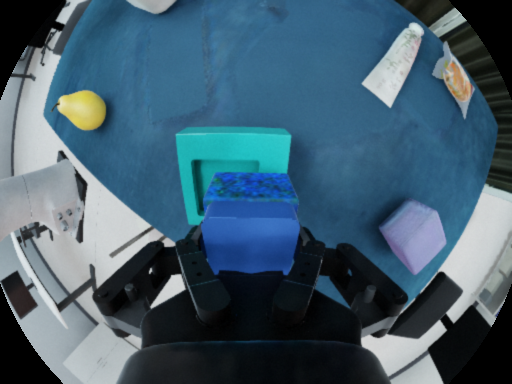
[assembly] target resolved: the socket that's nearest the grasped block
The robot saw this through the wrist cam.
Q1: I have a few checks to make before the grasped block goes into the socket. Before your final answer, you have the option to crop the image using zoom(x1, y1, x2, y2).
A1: zoom(150, 110, 340, 300)
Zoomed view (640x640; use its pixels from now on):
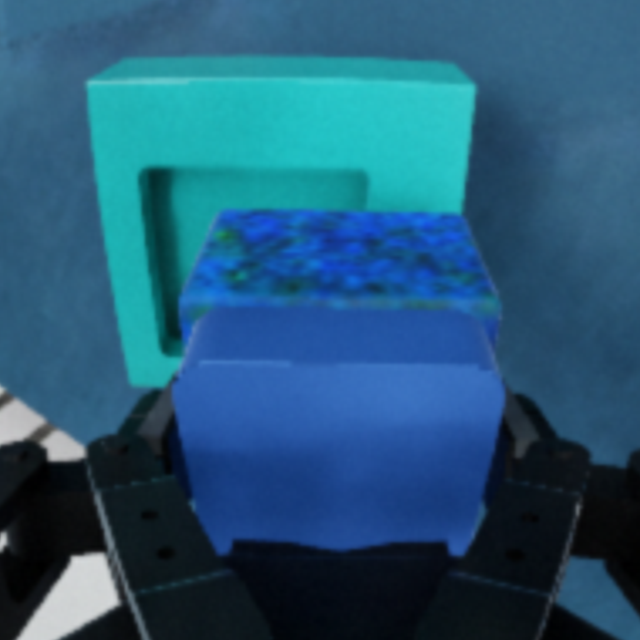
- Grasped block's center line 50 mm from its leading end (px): (337, 447)

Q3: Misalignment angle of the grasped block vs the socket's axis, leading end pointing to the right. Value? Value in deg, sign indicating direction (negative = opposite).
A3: 1
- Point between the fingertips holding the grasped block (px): (337, 412)
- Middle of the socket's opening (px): (254, 271)
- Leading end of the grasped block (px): (338, 319)
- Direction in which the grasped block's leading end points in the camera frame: [-0.02, -0.48, 0.88]
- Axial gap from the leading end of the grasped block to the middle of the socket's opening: 17.4 mm
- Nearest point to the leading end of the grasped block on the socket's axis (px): (247, 302)
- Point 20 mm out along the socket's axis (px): (246, 307)
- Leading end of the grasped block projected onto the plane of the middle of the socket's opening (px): (338, 286)

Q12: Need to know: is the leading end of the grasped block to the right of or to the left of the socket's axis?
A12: Right
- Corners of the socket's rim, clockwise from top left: (136, 166), (371, 169), (360, 362), (160, 356)
